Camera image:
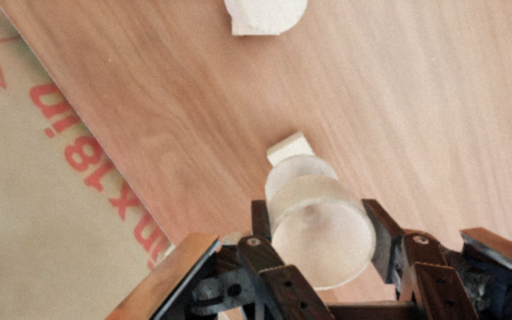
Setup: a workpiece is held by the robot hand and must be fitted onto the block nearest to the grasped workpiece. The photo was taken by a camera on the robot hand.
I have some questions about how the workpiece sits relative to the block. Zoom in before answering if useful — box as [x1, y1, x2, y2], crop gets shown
[180, 50, 400, 270]
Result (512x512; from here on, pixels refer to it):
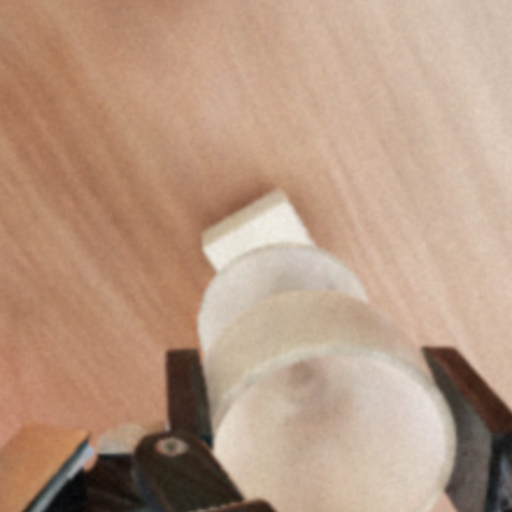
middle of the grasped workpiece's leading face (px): (281, 318)
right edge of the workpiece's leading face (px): (363, 295)
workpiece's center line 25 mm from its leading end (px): (299, 369)
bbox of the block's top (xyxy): [200, 200, 332, 323]
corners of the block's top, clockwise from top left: (200, 249), (285, 200), (332, 278), (249, 323)
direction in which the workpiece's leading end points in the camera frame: [-0.03, -0.37, 0.93]
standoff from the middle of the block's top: 46 mm
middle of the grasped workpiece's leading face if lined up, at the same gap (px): (287, 334)
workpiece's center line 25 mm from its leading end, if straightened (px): (296, 369)
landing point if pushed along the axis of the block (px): (262, 250)
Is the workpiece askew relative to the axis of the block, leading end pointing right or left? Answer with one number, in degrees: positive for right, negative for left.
-1
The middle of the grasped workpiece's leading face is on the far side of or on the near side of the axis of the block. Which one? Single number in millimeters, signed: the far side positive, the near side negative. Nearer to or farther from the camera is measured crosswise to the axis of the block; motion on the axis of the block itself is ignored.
-5
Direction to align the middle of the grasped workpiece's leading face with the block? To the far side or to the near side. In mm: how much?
far side, 5 mm
